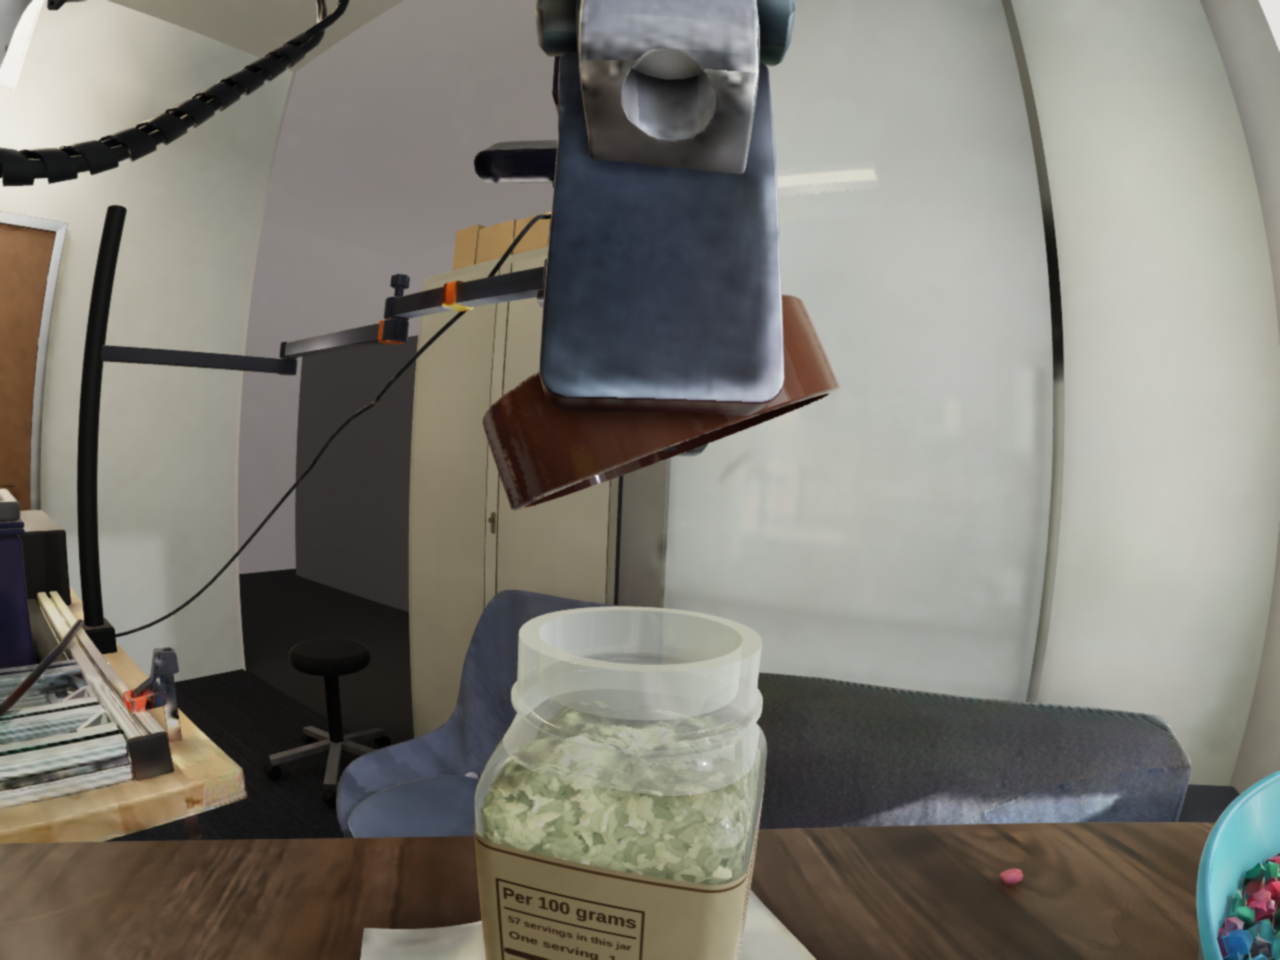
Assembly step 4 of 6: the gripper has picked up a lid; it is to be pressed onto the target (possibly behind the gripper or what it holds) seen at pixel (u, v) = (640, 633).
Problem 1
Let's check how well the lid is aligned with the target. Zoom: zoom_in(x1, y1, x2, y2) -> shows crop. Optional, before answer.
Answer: zoom_in(330, 270, 1020, 960)
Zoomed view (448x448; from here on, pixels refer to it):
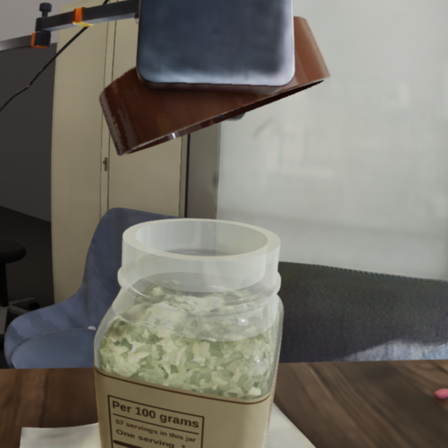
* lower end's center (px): (225, 117)
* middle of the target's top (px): (201, 236)
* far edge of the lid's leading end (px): (224, 120)
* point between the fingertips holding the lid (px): (208, 116)
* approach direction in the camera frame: [-0.04, 1.00, 0.03]
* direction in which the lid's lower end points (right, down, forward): [0.35, 0.94, 0.00]
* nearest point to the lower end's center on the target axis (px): (207, 118)
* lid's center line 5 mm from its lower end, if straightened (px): (226, 92)
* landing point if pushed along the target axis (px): (219, 255)
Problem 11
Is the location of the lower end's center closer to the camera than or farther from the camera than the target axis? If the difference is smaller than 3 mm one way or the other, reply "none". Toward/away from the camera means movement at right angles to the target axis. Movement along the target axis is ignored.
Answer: closer
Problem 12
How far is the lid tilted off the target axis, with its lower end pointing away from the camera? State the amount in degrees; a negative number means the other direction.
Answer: -1
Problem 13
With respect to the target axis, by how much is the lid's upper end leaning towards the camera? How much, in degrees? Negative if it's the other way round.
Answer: -1
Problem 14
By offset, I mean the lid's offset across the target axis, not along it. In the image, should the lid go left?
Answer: Yes
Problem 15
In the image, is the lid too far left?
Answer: No
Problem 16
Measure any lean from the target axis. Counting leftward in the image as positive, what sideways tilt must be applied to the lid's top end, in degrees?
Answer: -23°
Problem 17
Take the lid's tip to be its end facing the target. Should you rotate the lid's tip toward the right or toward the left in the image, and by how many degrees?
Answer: Toward the left, 23°
